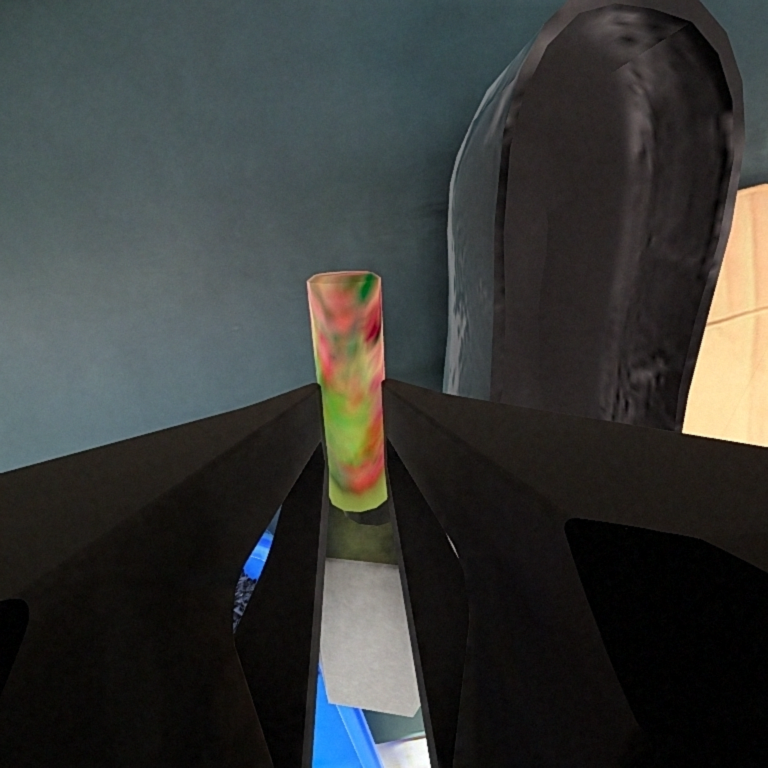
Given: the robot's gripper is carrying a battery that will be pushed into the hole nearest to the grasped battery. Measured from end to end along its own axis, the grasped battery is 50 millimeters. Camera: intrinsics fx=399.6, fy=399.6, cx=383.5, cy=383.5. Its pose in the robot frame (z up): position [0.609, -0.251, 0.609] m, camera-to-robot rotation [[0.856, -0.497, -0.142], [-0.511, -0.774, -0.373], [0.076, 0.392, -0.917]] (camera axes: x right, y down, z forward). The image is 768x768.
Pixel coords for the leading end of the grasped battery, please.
[359, 496]
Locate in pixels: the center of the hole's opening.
[375, 501]
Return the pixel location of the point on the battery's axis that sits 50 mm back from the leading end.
[343, 273]
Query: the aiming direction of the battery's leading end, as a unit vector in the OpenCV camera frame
[0.04, 0.94, 0.35]
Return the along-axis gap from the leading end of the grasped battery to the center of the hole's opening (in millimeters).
3 mm
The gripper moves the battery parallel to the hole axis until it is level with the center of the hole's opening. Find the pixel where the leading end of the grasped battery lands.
[360, 507]
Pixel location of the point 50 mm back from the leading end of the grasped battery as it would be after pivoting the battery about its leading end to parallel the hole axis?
[343, 275]
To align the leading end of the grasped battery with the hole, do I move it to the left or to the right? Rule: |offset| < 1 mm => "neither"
Right
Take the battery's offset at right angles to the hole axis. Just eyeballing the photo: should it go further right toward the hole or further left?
It should go further right.
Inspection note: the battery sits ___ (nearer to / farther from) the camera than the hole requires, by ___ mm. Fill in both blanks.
Nearer to, 2 mm
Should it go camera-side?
No.
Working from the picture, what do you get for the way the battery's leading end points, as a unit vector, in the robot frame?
[-0.48, -0.87, 0.05]
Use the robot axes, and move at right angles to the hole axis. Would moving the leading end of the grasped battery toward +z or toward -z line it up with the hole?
-z
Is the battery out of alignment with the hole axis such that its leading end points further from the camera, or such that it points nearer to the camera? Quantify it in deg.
Nearer, 3 deg
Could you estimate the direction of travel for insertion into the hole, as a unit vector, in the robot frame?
[-0.48, -0.88, 0.00]
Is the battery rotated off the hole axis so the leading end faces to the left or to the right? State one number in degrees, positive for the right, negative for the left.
0
